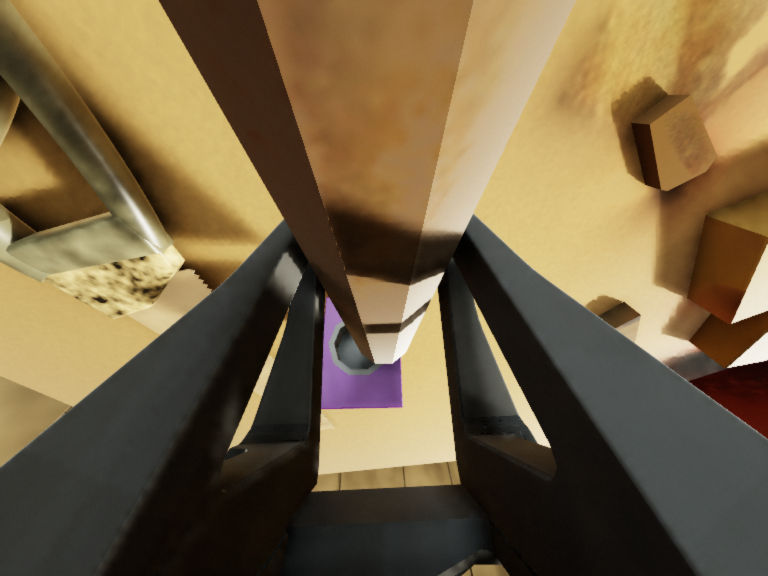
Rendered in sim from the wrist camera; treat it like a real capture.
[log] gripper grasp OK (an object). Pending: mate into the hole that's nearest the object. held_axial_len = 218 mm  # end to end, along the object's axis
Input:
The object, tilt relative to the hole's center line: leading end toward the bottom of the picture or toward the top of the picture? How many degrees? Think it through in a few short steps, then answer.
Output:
Leading end at (383, 337)
50 mm back along its center line: (382, 314)
If it were straight, that would be at (390, 315)
The difference has a component of 0.8 px toward the top of the picture
At about 1.96 px/mm, that's 0.8 / 1.96 = 0.4 mm
Its rear end leans asin(0.4 / 50) = 0° that way
=> 0°
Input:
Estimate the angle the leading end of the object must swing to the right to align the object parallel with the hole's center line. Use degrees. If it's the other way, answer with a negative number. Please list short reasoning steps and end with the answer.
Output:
Leading end at (383, 337)
50 mm back along its center line: (382, 314)
If it were straight, that would be at (390, 315)
The difference has a component of 8.2 px to the left
At about 2.04 px/mm, that's 8.2 / 2.04 = 4.0 mm
Its rear end leans asin(4.0 / 50) = 5° that way, so its leading end points to the right
=> -5
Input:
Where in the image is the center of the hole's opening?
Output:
(360, 343)
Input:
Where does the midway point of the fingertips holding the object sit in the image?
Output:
(379, 213)
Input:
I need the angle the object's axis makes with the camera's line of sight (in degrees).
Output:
13°
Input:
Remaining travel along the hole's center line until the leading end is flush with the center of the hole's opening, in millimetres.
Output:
Hard to tell from nearly end-on: probably 2 to 20 mm. A side view would settle it.
